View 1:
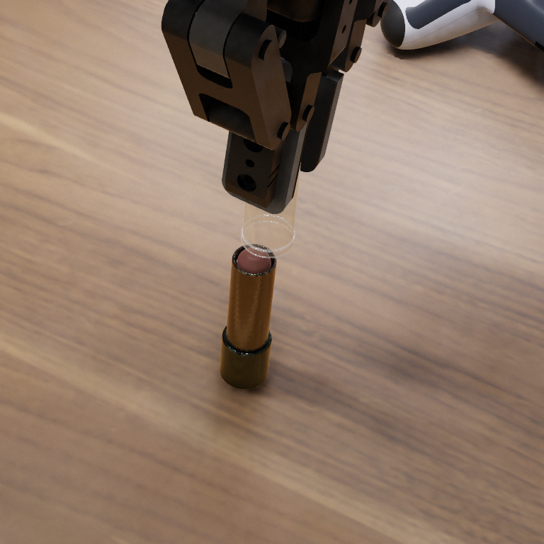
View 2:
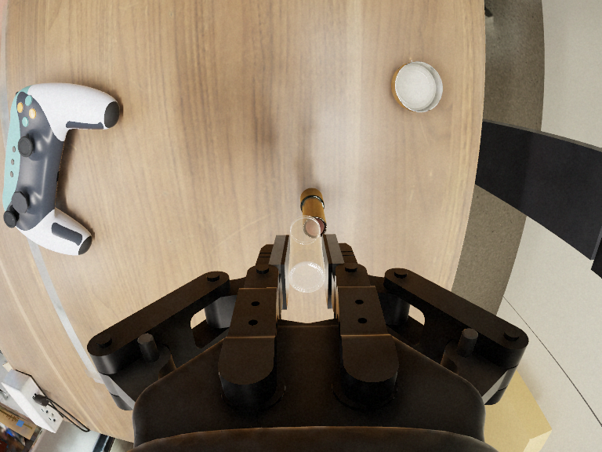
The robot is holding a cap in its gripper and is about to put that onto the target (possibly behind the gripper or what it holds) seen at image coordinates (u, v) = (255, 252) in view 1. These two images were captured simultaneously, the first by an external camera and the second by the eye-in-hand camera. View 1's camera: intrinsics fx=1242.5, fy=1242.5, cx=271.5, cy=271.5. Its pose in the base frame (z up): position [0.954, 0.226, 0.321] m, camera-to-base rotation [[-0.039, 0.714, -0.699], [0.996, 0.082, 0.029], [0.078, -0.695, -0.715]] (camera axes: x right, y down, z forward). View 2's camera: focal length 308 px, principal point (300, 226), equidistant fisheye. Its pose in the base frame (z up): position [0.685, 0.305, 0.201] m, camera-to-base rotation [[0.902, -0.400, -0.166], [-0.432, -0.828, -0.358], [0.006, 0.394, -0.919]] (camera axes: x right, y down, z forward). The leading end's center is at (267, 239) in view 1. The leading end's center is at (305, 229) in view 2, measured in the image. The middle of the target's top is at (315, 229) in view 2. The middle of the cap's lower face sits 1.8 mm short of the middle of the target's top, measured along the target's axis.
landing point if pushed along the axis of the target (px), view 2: (305, 227)
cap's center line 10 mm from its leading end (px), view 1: (269, 217)
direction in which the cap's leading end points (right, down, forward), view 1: [-0.06, 0.71, 0.71]
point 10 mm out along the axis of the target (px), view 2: (316, 236)
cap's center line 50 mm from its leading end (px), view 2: (306, 275)
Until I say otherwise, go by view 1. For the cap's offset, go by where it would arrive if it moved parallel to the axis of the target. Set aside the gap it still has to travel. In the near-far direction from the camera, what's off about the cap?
It's too far from the camera.
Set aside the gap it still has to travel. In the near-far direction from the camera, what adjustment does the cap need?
Move it nearer the camera.
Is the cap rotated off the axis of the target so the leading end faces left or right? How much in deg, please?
right, 1°
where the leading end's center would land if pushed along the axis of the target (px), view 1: (267, 243)
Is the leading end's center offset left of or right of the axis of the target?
right
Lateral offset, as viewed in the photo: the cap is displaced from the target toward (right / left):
Right
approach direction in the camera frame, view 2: [-0.01, -0.39, 0.92]
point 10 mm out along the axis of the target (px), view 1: (257, 231)
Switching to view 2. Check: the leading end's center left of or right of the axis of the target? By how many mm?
left, 6.1 mm
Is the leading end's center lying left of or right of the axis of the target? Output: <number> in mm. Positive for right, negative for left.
-6.1
